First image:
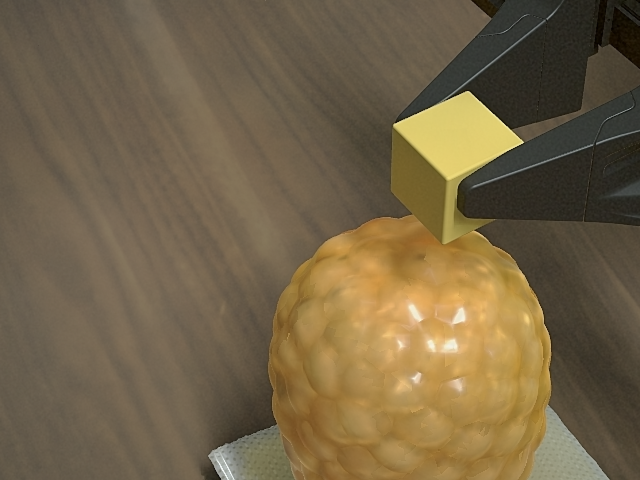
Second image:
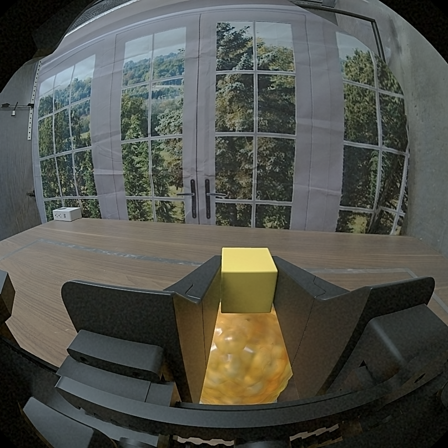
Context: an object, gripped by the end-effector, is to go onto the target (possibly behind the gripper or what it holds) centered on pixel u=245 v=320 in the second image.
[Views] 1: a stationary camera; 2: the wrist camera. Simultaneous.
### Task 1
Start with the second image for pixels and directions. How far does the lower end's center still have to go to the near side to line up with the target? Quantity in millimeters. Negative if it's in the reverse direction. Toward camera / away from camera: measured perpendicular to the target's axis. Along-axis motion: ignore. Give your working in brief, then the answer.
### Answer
The second image: lower end at (244, 298), target at (245, 320)
The first image: lower end at (453, 200), target at (426, 259)
Let g be the gap along the axis, d the offset away from the second image's camera, and s the offset to the right in the second image
s ≈ -1.6 mm
In the second image it looks 11.7 mm out along the axis: 0.73 g + 0.68 d + 0.01 s = 11.7
In the first image it looks 16.1 mm out along the axis: 0.66 g - 0.37 d + 0.65 s = 16.1
Solving: g = 22.2 mm, d = -6.6 mm
Final answer: -6.6
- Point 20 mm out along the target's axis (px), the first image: (428, 210)
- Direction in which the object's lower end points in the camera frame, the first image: [0.01, 0.69, 0.73]
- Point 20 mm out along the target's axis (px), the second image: (247, 294)
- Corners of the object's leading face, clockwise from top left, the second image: (221, 285), (263, 285), (271, 313), (220, 313)
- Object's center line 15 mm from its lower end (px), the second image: (246, 275)
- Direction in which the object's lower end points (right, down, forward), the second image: [-0.01, 0.95, 0.31]
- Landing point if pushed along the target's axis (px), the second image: (242, 327)
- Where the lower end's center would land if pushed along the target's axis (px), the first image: (450, 255)
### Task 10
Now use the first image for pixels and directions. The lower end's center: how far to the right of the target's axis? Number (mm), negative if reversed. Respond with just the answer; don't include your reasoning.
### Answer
+6.6
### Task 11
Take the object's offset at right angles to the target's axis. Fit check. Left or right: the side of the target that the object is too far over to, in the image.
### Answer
Right
